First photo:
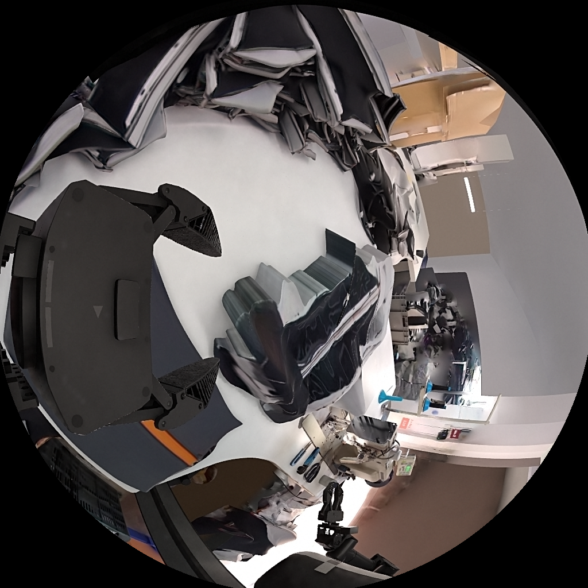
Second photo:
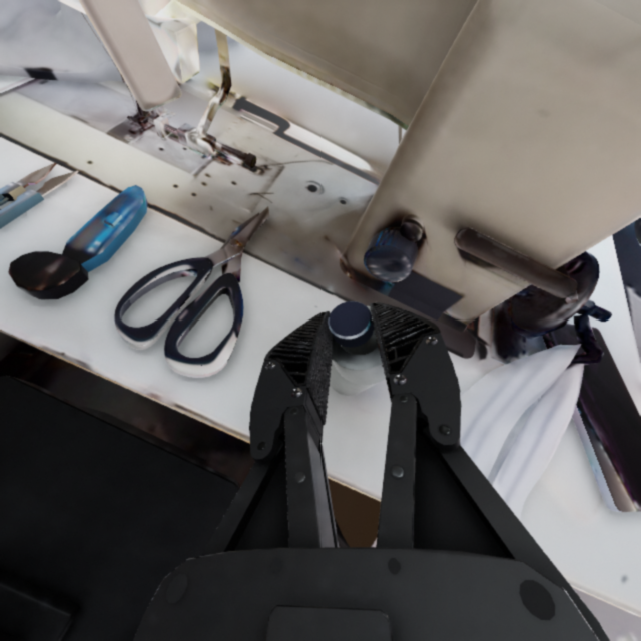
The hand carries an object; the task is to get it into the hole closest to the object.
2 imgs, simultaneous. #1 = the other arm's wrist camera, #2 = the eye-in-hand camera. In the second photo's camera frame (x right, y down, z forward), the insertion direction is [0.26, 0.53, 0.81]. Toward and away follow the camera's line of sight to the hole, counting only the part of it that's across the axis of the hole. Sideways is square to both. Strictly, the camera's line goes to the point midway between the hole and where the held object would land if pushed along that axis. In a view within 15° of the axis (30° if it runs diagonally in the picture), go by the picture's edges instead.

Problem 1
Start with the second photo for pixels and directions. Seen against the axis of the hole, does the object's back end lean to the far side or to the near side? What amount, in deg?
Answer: near side, 1 degree
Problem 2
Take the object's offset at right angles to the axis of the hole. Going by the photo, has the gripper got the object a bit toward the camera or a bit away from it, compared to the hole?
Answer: A bit away from the camera, 2 mm.
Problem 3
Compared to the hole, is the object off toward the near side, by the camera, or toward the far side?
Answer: Toward the far side, 2 mm.
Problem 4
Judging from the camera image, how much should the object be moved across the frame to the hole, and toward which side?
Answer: 3 mm toward the right
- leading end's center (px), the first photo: (333, 484)
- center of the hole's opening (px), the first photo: (332, 484)
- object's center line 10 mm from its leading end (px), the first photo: (334, 485)
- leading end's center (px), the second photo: (352, 329)
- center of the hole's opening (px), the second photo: (359, 335)
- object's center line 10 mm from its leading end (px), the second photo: (349, 321)
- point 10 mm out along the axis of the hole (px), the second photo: (357, 327)
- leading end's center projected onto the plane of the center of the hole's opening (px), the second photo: (354, 334)
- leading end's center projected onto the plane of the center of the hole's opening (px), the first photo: (332, 484)
